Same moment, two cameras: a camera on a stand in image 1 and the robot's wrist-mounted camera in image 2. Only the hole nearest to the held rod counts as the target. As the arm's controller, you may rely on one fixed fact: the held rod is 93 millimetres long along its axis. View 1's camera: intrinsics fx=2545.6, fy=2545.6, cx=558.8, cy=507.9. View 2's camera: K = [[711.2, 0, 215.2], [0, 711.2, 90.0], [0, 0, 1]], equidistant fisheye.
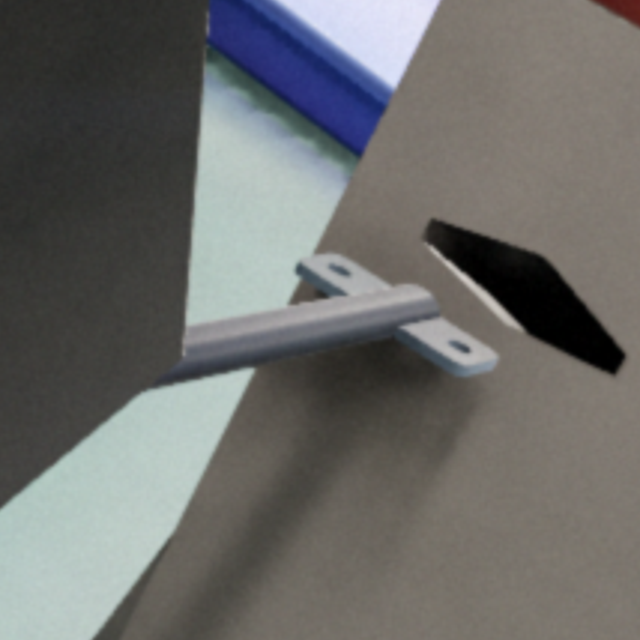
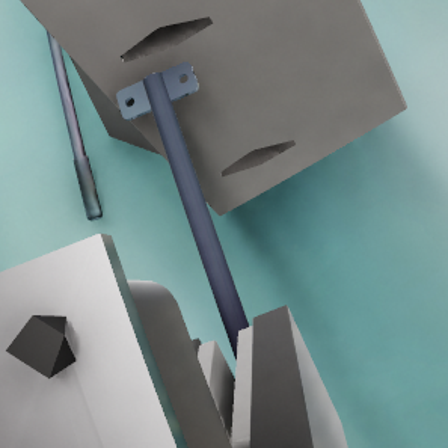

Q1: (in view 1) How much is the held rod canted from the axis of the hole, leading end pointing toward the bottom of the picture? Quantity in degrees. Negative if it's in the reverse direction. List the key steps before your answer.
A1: Leading end at [418, 306]
30 mm back along its center line: [230, 344]
If it were straight, that would be at [316, 235]
The difference has a component of 101.1 px toward the bottom of the picture
At about 13.13 px/mm, that's 101.1 / 13.13 = 7.7 mm
Its back end leans asin(7.7 / 30) = 15° that way, so its leading end points toward the top of the picture
Final answer: -15
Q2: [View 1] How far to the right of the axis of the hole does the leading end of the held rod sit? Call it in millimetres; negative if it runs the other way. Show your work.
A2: Leading end at [418, 306], hole at [525, 290]
Gap along the axis ≈ 2.4 mm
Pushed straight in, it lands at [424, 311]
Its miss has a component of 100.1 px to the left
Scale that way ≈ 11.24 px/mm
Offset = 100.1 / 11.24 = 8.9 mm
Final answer: -8.9
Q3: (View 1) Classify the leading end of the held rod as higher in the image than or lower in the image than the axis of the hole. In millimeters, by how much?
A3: Lower, 1.5 mm
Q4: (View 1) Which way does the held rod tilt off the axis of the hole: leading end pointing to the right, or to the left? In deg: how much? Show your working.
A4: Leading end at [418, 306]
30 mm back along its center line: [230, 344]
If it were straight, that would be at [316, 235]
The difference has a component of 93.6 px to the left
At about 12.77 px/mm, that's 93.6 / 12.77 = 7.3 mm
Its back end leans asin(7.3 / 30) = 14° that way, so its leading end points to the right
Final answer: Right, 14°
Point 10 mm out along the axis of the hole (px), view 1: [499, 268]
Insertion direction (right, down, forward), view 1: [0.20, 0.10, 0.98]
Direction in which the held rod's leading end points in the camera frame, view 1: [0.42, -0.17, 0.89]
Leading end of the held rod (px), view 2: [151, 76]
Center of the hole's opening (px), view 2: [165, 38]
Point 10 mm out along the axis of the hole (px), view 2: [175, 65]
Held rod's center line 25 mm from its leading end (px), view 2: [185, 177]
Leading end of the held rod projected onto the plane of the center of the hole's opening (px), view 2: [149, 70]
